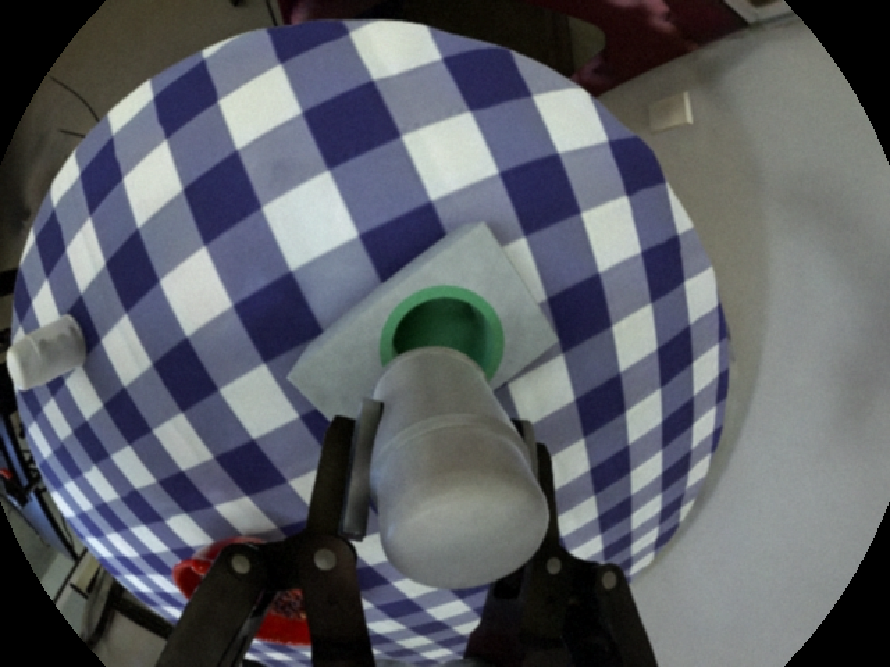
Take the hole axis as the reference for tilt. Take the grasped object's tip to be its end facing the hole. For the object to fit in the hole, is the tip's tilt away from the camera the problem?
Yes

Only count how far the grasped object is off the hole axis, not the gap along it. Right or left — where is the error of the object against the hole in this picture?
Left

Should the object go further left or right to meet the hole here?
right

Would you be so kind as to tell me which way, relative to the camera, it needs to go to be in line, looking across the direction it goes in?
Toward the camera

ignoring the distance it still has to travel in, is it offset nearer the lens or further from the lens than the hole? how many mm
further from the lens, 7.7 mm

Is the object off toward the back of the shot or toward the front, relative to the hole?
Toward the back
